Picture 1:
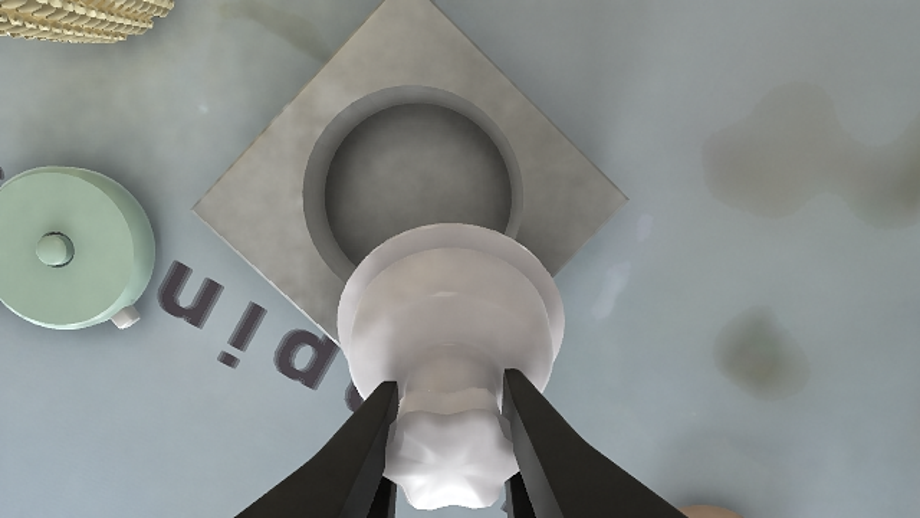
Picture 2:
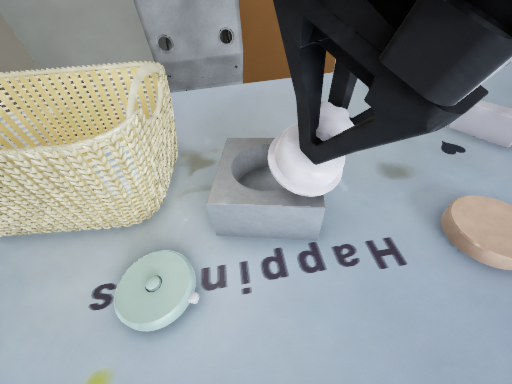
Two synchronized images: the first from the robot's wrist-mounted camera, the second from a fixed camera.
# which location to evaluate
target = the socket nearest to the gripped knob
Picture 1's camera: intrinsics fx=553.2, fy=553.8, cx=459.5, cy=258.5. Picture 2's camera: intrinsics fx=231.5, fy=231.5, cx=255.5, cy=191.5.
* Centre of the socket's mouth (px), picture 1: (413, 198)
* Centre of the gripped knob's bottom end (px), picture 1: (451, 322)
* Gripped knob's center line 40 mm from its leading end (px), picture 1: (450, 452)
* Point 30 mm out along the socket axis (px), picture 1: (404, 198)
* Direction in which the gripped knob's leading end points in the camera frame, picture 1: [-0.01, -0.46, 0.89]
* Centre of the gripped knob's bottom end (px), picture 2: (304, 162)
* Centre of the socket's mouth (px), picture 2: (266, 165)
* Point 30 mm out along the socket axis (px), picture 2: (265, 132)
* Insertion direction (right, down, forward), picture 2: [0.06, 0.69, 0.72]
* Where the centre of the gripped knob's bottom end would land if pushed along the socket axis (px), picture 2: (302, 178)
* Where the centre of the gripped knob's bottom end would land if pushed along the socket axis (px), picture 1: (450, 310)

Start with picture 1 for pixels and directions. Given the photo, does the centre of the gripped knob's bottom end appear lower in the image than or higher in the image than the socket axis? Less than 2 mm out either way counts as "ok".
Lower

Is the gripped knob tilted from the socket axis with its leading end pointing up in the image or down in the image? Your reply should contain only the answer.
Up

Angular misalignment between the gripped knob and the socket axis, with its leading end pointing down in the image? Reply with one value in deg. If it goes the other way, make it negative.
-21.5

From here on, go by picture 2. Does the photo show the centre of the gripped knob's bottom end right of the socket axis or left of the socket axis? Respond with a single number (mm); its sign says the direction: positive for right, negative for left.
27.5

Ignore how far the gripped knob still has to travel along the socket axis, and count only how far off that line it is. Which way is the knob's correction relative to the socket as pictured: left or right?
Left

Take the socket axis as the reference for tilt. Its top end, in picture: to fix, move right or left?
left
